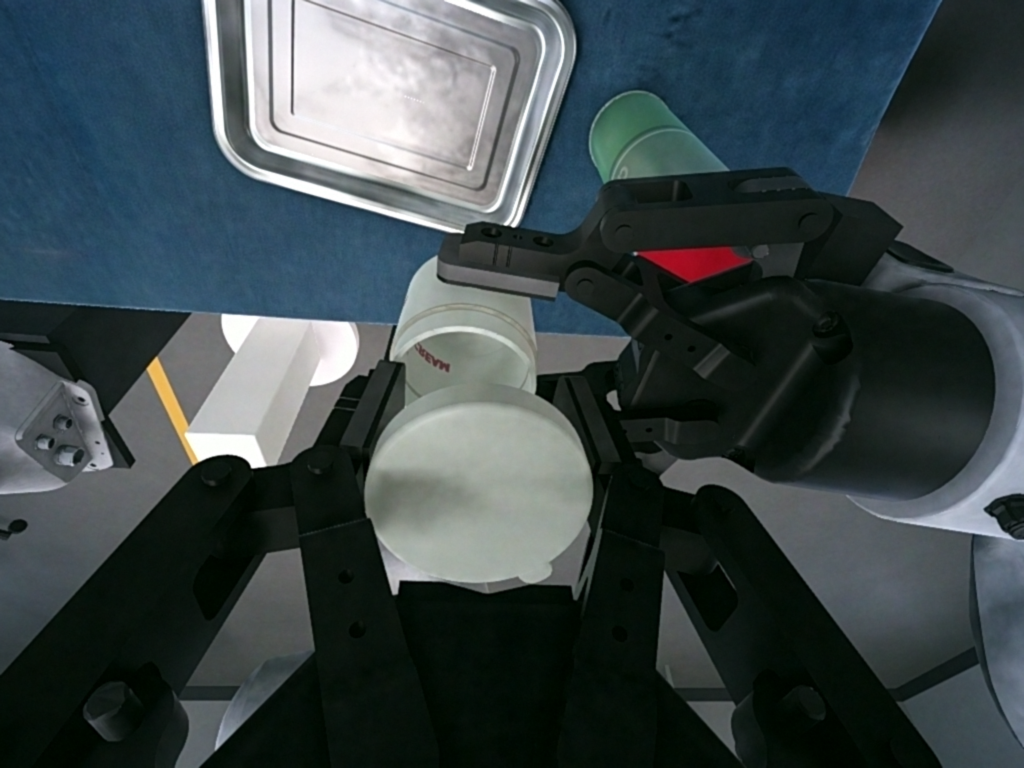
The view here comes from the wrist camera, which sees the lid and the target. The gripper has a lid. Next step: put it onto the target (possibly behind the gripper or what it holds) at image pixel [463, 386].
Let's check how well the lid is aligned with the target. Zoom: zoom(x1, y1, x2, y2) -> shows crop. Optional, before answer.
zoom(240, 230, 580, 570)
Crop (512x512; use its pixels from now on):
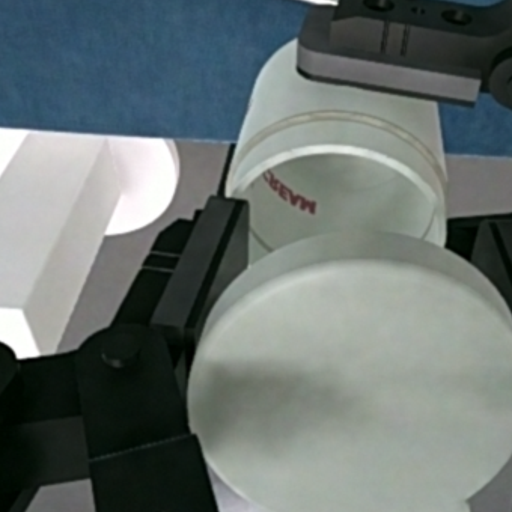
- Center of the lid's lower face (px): (361, 371)
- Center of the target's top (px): (336, 235)
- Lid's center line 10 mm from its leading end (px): (362, 411)
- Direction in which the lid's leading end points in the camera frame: [-0.07, -0.46, 0.89]
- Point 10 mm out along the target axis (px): (333, 270)
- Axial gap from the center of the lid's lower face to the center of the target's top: 36.2 mm
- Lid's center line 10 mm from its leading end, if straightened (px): (360, 422)
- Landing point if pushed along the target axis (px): (366, 226)
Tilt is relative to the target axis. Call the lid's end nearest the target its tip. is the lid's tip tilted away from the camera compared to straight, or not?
yes
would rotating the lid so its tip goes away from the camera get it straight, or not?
no
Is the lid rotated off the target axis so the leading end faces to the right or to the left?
Left
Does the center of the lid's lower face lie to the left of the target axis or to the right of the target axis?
Right
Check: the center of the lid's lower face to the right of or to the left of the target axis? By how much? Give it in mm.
6.1 mm right
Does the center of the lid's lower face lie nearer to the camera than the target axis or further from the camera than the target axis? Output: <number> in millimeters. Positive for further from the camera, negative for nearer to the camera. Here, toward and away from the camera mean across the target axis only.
-3.1
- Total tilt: 15°
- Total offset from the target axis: 6.8 mm
